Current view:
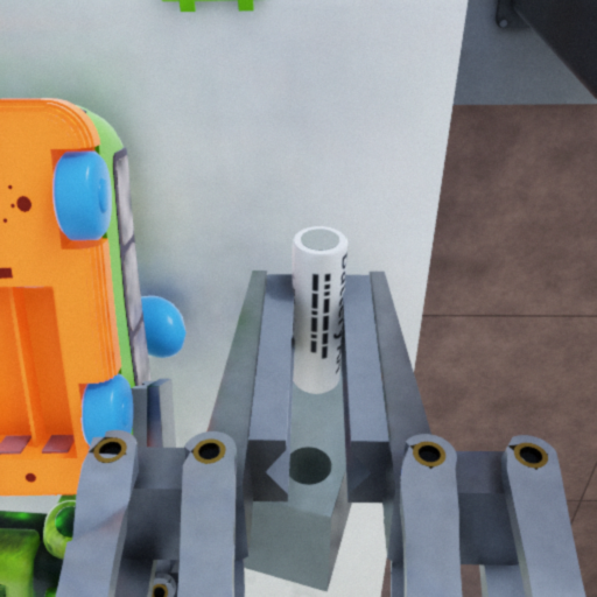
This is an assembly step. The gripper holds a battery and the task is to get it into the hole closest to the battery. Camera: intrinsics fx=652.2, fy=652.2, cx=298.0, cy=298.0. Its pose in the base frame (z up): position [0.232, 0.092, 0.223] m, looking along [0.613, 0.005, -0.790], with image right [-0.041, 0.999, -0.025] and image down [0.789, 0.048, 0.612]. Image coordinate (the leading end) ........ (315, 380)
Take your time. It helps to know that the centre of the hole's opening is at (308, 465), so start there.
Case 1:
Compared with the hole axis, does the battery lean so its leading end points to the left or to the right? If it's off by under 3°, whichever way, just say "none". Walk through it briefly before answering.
Leading end at (315, 380)
50 mm back along its center line: (320, 239)
If it were straight, that would be at (319, 240)
The difference has a component of 0.8 px to the right
At about 3.94 px/mm, that's 0.8 / 3.94 = 0.2 mm
Its rear end leans asin(0.2 / 50) = 0° that way
Final answer: none

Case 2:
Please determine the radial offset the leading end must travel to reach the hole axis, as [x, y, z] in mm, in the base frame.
[0.1, -1.8, 4.8]

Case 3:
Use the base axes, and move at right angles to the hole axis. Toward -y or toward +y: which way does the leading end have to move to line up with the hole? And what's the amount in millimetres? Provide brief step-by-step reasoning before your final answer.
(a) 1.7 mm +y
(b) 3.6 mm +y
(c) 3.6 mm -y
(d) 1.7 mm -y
Move to the right ≈ -1.7 mm, along [-0.04, 1.00, 0.01]
Move away from the viewer ≈ -4.8 mm, along [0.00, 0.01, -1.00]
y: -1.7 × 1.0 + -4.8 × 0.01 = -1.7 mm
Final answer: d

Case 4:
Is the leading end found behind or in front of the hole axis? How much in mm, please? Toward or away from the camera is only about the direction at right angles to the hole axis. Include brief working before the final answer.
Leading end at (315, 380), hole at (308, 465)
Gap along the axis ≈ 33.9 mm
Pushed straight in, it lands at (314, 453)
Its miss has a component of 11.7 px away from the viewer
Scale that way ≈ 2.45 px/mm
Offset = 11.7 / 2.45 = 4.8 mm
Final answer: 4.8 mm behind

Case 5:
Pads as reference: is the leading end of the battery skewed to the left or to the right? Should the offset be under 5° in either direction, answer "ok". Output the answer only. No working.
ok

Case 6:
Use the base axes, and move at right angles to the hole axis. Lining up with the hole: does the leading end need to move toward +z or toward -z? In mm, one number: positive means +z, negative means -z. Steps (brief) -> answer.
Move to the right ≈ -1.7 mm, along [-0.04, 1.00, 0.01]
Move away from the viewer ≈ -4.8 mm, along [0.00, 0.01, -1.00]
z: -1.7 × 0.01 + -4.8 × -1.0 = 4.8 mm
Final answer: 4.8

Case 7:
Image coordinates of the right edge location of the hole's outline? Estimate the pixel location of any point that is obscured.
(331, 465)

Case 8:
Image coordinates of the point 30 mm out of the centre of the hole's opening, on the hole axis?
(309, 401)

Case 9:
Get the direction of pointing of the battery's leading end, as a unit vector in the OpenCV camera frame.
[-0.01, 0.79, 0.61]
